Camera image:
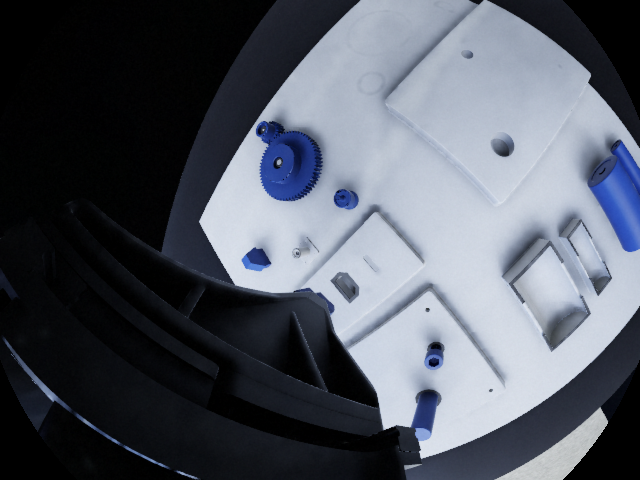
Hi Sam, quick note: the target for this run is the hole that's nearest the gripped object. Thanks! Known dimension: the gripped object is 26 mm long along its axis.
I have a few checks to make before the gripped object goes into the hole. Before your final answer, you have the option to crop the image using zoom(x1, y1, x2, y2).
zoom(270, 250, 370, 350)
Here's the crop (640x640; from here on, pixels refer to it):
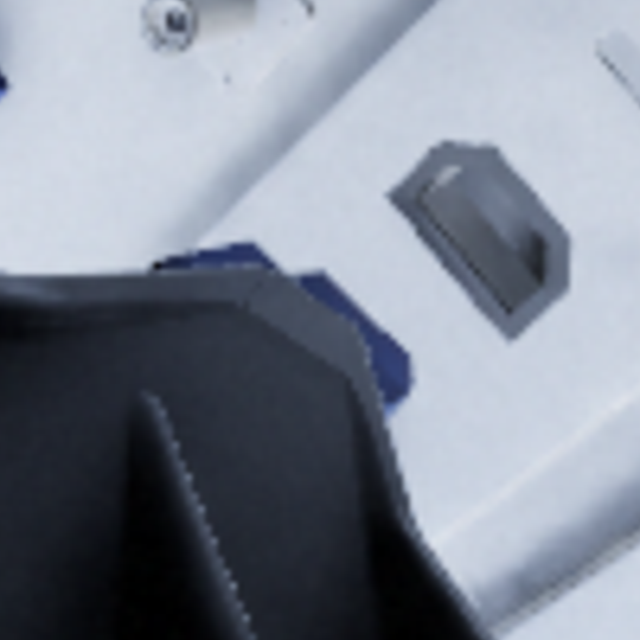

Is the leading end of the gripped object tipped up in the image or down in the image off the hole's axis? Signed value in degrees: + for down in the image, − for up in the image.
8

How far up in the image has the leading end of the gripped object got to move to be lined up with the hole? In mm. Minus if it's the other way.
2.3

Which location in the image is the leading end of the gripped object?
(344, 341)

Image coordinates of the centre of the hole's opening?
(486, 232)

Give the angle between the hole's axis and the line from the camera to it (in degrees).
28°

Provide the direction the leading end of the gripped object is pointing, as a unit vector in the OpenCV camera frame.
[0.47, 0.06, 0.88]

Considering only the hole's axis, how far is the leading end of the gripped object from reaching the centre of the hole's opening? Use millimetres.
35.6 mm

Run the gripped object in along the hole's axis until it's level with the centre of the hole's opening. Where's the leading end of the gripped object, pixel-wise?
(488, 250)

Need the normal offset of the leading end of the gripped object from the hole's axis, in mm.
2.3 mm
